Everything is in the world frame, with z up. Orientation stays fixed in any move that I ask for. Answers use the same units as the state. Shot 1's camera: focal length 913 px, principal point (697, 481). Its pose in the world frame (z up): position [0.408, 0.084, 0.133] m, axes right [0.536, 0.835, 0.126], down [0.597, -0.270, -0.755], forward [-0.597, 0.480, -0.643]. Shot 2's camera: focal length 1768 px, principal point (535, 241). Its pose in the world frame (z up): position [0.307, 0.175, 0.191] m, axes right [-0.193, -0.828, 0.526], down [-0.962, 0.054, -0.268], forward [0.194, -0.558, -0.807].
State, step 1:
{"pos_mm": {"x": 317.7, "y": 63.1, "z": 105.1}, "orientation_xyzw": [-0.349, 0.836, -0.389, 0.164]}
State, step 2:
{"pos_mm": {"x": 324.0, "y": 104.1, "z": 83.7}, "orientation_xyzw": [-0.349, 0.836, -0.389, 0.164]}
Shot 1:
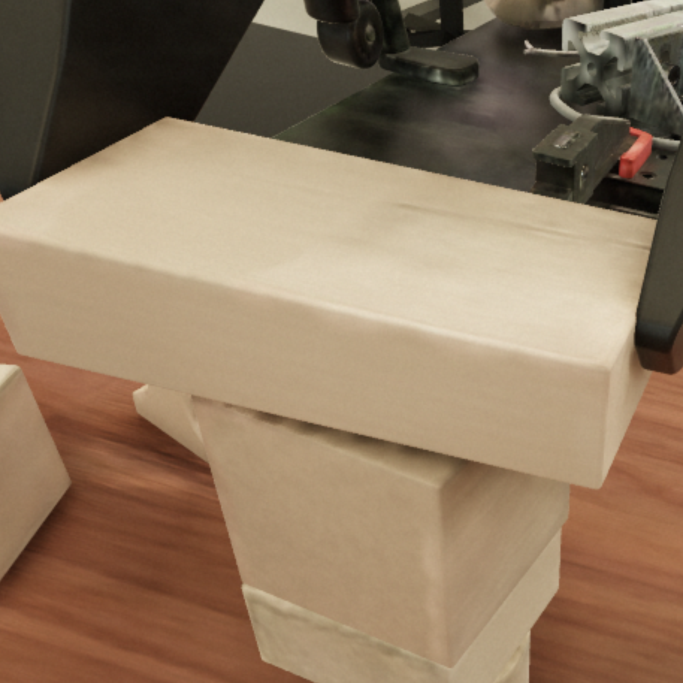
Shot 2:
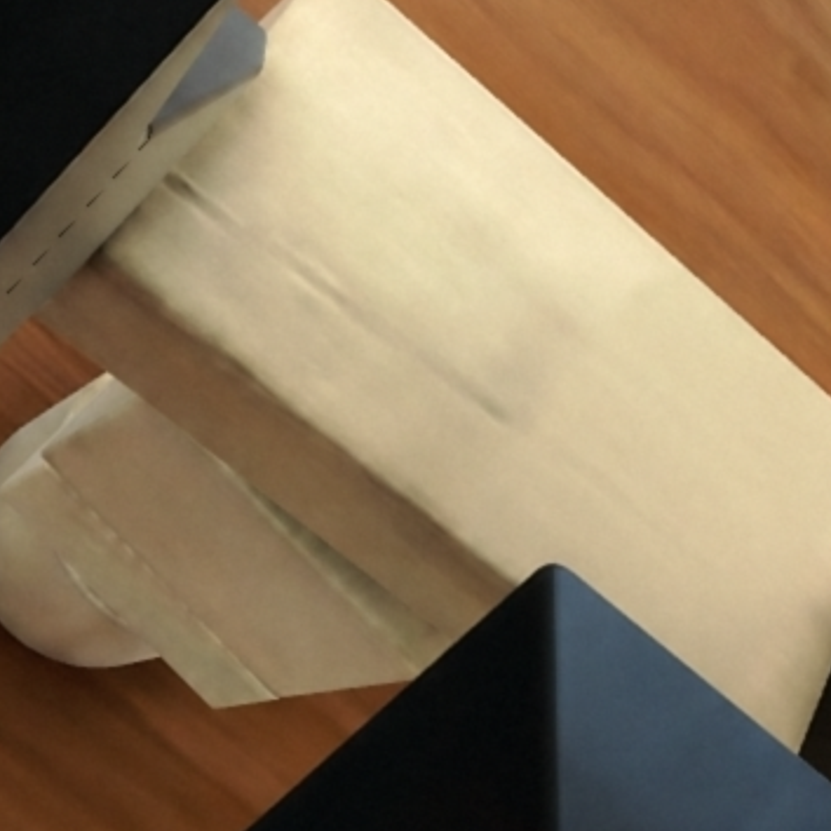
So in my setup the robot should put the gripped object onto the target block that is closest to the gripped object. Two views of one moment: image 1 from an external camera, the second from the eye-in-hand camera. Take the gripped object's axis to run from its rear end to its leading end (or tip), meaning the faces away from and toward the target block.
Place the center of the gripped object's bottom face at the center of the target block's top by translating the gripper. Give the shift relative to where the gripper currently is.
{"x": 1.9, "y": 2.3, "z": -2.3}
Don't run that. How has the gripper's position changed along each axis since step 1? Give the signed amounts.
{"x": 6.3, "y": 41.0, "z": -21.4}
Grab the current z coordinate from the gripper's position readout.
83.7
